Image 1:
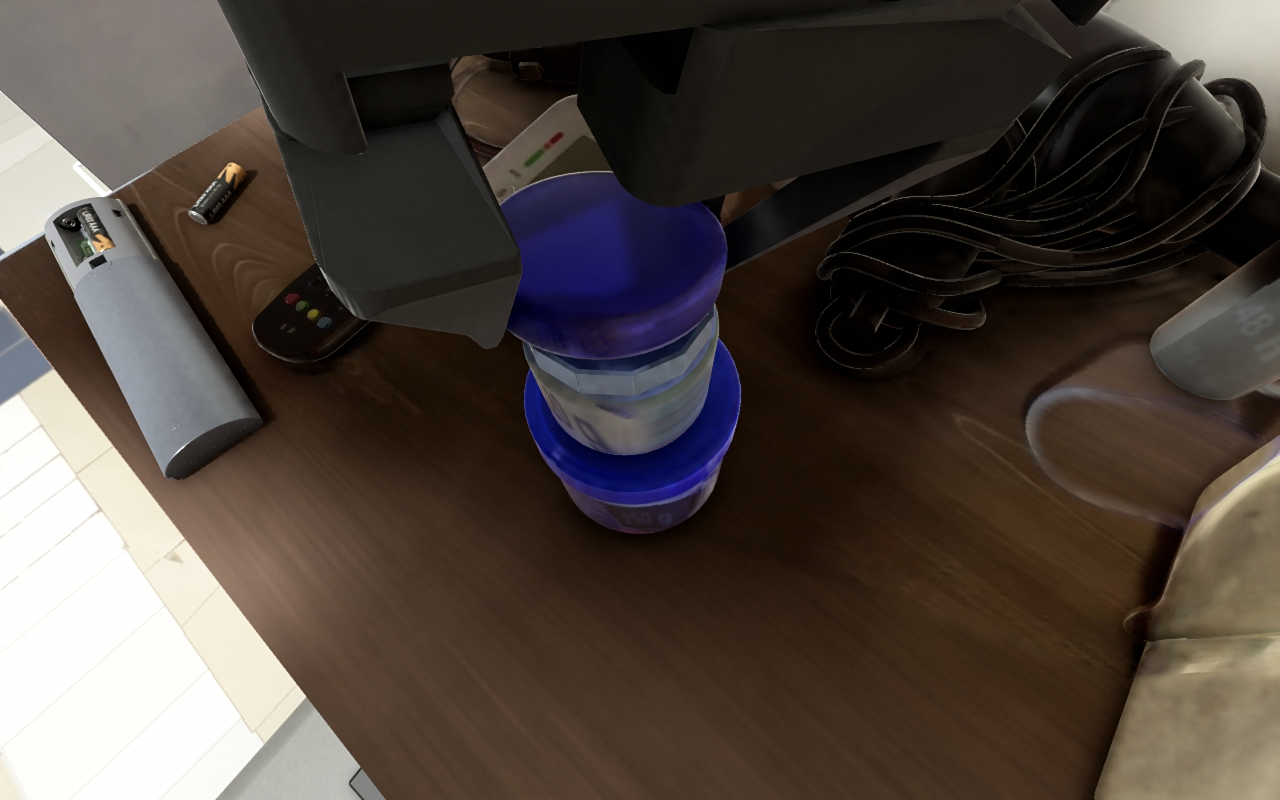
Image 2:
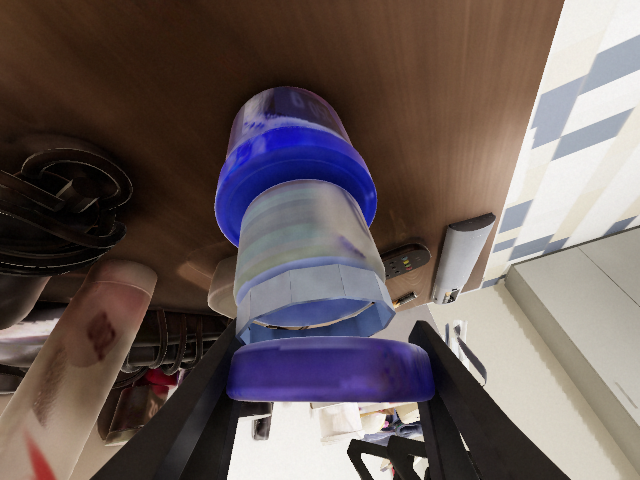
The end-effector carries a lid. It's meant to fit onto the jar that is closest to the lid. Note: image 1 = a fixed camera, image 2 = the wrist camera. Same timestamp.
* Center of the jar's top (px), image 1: [614, 289]
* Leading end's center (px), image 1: [601, 278]
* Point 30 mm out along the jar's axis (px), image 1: [603, 200]
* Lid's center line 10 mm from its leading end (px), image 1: [601, 245]
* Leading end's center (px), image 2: [330, 350]
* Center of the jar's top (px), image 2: [318, 332]
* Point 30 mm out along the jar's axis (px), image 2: [334, 446]
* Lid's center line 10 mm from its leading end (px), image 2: [330, 385]
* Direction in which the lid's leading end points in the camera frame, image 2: [0.02, -0.85, 0.53]
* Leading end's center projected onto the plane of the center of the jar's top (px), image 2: [327, 330]
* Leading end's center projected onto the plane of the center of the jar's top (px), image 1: [603, 294]
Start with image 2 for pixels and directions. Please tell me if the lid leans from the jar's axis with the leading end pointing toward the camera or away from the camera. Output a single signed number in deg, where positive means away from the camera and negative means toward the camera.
-7
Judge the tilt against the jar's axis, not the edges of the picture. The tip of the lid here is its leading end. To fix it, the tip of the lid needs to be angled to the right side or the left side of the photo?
It needs to be angled to the left side.
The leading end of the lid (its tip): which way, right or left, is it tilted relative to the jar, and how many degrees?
Right, 10°
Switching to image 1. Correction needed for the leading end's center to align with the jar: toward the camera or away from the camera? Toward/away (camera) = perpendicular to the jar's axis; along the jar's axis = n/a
Away
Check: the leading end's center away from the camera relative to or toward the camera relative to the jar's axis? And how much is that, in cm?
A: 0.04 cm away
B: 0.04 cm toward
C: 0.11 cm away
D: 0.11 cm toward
D
